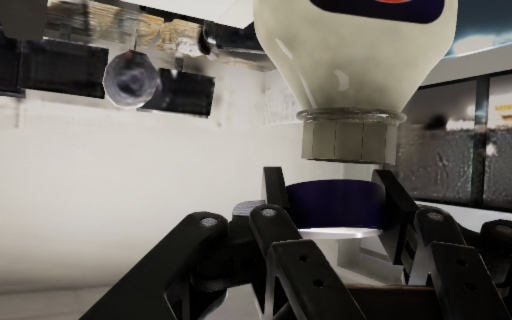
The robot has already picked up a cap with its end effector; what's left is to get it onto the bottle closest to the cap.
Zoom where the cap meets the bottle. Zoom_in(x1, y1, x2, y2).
zoom_in(260, 80, 490, 310)
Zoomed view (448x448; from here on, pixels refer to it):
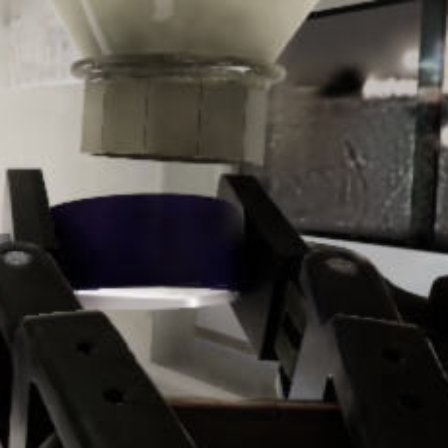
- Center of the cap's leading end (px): [137, 214]
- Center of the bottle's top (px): [169, 159]
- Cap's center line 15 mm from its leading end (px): [139, 289]
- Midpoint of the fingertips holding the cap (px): [124, 210]
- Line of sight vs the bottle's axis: 88°
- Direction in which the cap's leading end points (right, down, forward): [0.02, -0.96, 0.29]
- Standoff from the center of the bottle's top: 11.5 mm
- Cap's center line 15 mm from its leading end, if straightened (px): [132, 289]
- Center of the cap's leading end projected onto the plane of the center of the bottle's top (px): [140, 157]
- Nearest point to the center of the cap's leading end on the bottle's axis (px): [166, 217]
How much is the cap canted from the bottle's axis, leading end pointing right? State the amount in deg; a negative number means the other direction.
-6
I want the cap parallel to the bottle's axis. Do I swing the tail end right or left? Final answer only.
Left
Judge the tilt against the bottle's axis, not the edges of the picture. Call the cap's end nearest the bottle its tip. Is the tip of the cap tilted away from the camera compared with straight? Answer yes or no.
yes
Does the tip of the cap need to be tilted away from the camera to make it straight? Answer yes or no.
no
